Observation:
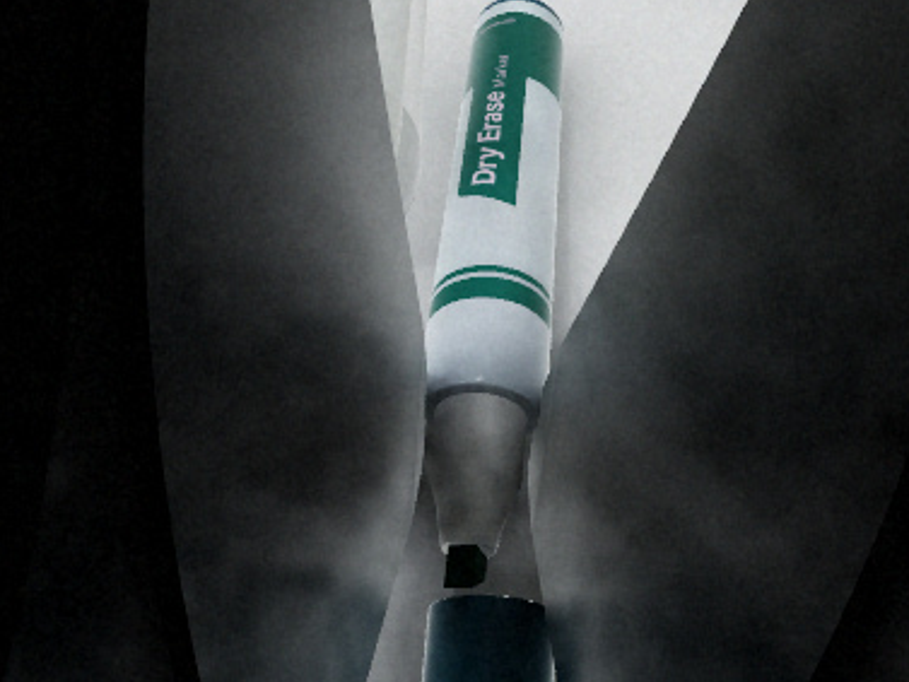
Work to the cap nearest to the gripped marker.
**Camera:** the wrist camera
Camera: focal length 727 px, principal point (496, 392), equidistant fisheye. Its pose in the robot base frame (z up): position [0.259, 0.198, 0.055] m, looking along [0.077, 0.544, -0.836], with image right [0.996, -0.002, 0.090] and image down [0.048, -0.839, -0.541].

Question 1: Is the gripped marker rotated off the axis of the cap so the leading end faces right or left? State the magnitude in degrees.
Left, 1°
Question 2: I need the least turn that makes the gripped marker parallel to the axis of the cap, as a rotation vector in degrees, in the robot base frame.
[0, 0, 1]
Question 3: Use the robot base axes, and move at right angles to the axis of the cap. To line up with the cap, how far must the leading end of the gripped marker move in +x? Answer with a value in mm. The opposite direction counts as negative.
+3.5
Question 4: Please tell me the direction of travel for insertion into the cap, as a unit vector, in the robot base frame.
[-0.06, -1.00, -0.01]
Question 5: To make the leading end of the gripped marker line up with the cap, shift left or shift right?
Right
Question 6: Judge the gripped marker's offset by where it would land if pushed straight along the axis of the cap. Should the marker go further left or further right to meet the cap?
right
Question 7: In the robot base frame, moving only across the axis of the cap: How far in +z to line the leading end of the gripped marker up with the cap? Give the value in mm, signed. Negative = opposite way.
+0.4
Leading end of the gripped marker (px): (462, 591)
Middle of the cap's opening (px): (492, 612)
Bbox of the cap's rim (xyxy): [436, 596, 548, 626]
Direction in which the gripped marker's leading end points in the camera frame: [-0.07, 0.84, -0.54]
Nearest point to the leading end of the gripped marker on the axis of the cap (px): (493, 593)
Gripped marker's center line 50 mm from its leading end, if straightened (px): (490, 258)
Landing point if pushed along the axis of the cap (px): (460, 610)
